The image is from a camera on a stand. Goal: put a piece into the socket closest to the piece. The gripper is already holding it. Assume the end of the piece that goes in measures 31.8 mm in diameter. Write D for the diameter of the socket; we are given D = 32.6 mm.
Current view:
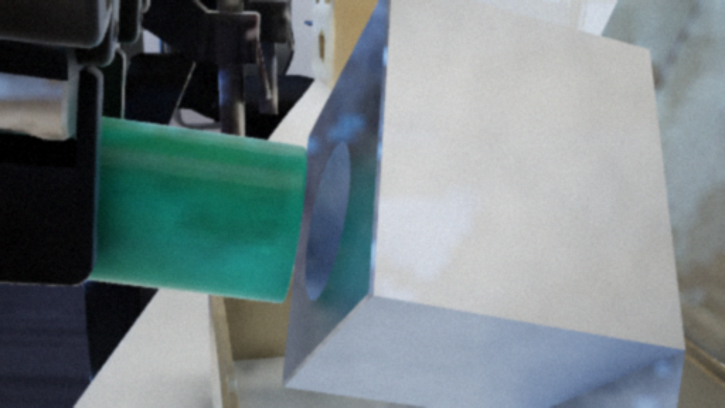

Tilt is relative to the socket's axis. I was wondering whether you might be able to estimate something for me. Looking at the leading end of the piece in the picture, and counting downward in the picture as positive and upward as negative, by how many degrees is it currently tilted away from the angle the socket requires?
-3°
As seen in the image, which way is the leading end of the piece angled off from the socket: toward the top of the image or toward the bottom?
top
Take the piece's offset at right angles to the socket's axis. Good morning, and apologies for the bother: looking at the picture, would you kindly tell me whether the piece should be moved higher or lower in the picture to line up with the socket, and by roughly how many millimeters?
Higher, by 2.0 mm
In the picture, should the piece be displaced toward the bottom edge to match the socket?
No
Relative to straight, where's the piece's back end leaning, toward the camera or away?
It's leaning away from the camera.
